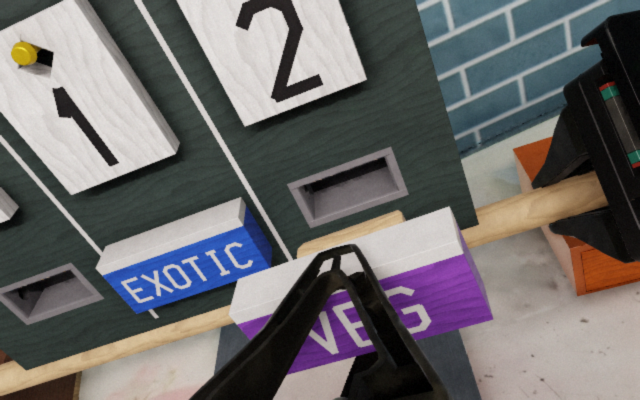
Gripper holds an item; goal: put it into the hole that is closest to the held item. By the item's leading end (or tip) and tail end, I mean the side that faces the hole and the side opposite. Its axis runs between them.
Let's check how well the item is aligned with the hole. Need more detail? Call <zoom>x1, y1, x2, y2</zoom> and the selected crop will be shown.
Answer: <zoom>180, 0, 560, 380</zoom>
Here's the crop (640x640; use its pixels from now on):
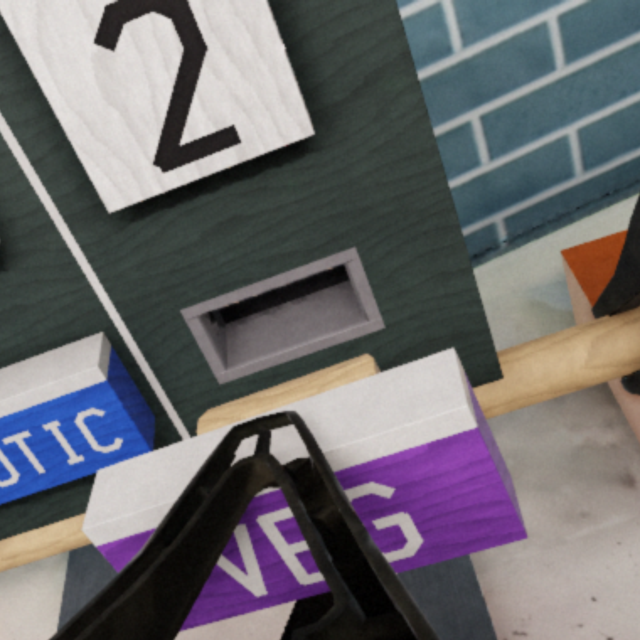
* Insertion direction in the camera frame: [-0.04, -0.58, 0.82]
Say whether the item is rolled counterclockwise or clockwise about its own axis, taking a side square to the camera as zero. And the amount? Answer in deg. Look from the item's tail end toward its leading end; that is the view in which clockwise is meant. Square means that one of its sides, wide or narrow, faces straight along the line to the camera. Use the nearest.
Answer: 24 degrees counterclockwise
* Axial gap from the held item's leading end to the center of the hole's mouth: 53.8 mm
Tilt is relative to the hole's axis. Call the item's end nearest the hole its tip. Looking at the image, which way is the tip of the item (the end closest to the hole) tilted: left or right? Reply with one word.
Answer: right
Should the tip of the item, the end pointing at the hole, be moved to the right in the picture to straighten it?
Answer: No
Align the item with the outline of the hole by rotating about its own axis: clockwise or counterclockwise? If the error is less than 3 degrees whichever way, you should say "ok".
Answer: Clockwise
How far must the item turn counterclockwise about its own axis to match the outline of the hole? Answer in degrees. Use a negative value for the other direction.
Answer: -5
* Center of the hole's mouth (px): [283, 319]
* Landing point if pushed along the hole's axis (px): [280, 277]
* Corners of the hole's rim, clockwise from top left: [198, 316], [344, 263], [367, 322], [226, 370]
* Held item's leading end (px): [300, 407]
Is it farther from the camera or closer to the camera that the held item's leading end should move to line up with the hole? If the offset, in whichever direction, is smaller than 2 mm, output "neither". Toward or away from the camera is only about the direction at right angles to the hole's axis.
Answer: Farther
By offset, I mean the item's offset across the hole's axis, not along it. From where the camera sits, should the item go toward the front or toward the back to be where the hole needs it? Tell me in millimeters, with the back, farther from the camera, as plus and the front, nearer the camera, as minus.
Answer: +13.6 mm
